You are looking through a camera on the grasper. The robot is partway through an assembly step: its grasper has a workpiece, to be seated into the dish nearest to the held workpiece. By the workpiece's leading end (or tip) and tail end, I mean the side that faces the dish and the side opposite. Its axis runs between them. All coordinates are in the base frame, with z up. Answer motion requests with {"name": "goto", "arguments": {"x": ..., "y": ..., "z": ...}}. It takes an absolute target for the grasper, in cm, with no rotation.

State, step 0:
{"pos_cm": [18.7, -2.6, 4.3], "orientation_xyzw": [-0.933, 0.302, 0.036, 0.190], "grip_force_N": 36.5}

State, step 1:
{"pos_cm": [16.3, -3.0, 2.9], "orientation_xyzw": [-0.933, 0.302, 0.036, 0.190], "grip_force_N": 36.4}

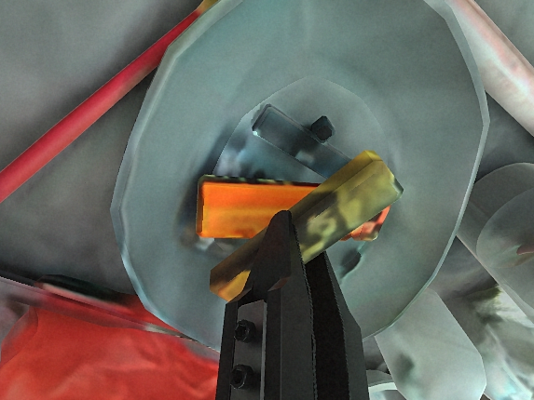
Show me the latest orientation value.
[-0.933, 0.302, 0.036, 0.190]
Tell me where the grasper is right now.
[16.3, -3.0, 2.9]
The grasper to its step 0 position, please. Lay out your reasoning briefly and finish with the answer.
Now at [16.3, -3.0, 2.9]
Move by [2.4, 0.4, 1.4]
x: 16.3 + 2.4 = 18.7
y: -3.0 + 0.4 = -2.6
z: 2.9 + 1.4 = 4.3
Final answer: {"name": "goto", "arguments": {"x": 18.7, "y": -2.6, "z": 4.3}}
